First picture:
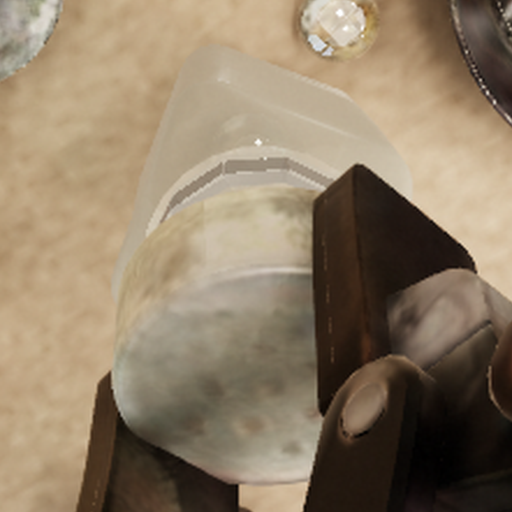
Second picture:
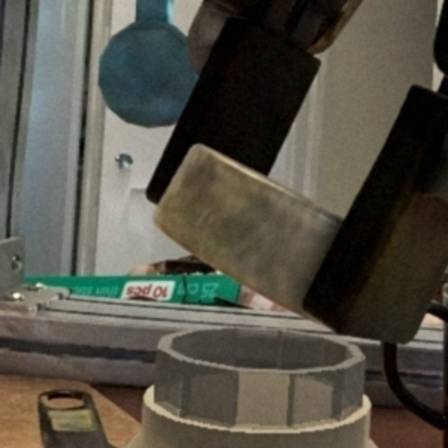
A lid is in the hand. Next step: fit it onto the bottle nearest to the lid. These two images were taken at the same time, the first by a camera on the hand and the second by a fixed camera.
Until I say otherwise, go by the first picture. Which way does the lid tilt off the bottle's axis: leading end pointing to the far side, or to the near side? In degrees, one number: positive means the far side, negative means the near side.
-26

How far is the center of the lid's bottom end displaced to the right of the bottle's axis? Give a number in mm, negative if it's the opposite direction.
0.3

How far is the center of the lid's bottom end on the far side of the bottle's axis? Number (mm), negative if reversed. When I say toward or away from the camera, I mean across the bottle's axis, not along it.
-1.5

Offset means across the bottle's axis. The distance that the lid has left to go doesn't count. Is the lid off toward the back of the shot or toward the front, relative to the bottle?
Toward the front
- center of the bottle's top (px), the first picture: (264, 287)
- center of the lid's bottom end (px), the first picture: (268, 302)
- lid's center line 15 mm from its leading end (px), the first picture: (274, 385)
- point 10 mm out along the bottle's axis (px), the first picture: (266, 309)
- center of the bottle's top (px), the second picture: (260, 346)
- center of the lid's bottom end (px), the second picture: (255, 277)
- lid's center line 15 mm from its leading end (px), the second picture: (298, 200)
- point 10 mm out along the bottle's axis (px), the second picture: (264, 287)
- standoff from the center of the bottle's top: 11.5 mm
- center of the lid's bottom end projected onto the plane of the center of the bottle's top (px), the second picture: (251, 345)
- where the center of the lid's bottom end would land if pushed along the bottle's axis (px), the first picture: (265, 277)
